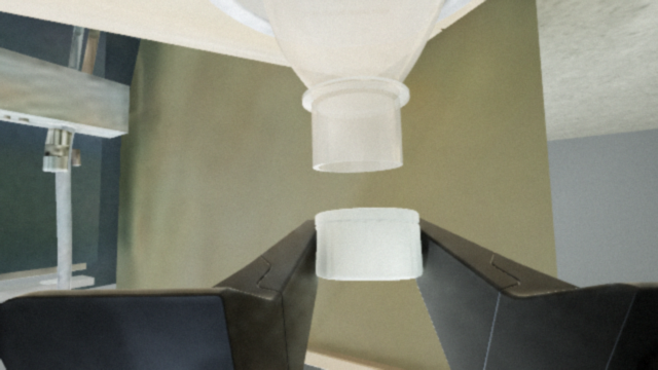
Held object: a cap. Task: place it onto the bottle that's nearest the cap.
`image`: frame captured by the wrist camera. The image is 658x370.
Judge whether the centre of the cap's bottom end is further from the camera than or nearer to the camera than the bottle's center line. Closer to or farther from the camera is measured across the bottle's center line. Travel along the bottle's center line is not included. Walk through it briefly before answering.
Leading end at (365, 214), bottle at (357, 167)
Gap along the axis ≈ 13.4 mm
Pushed straight on, it lands at (364, 172)
Its miss has a component of 5.9 px further from the camera
Scale that way ≈ 0.42 px/mm
Offset = 5.9 / 0.42 = 14.0 mm
Answer: further
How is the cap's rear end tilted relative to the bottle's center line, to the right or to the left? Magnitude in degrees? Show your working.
Leading end at (365, 214)
10 mm back along its center line: (367, 246)
If it were straight, that would be at (366, 246)
The difference has a component of 0.2 px to the right
At about 3.19 px/mm, that's 0.2 / 3.19 = 0.1 mm
Its rear end leans asin(0.1 / 10) = 1° that way, so its leading end points to the left
Answer: 1° right
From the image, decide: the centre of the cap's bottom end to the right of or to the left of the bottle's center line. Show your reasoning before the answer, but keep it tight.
Leading end at (365, 214), bottle at (357, 167)
Gap along the axis ≈ 13.4 mm
Pushed straight on, it lands at (364, 172)
Its miss has a component of 7.1 px to the right
Scale that way ≈ 3.34 px/mm
Offset = 7.1 / 3.34 = 2.1 mm
Answer: right
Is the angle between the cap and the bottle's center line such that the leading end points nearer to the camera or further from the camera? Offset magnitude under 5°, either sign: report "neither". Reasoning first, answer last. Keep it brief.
If it were straight, the cap would be seen about 91° from end-on
It's seen about 83° from end-on
Its rear end leans 91 - 83 = 8° nearer to the camera, so its leading end points further from the camera
Answer: further
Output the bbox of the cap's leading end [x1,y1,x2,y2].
[315, 207, 418, 219]
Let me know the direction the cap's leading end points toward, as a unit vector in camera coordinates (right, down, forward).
[-0.01, -0.98, 0.21]
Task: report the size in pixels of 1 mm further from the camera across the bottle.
0.5
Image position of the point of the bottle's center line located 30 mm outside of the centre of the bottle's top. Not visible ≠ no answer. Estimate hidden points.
(360, 276)
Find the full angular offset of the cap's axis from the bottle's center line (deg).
8
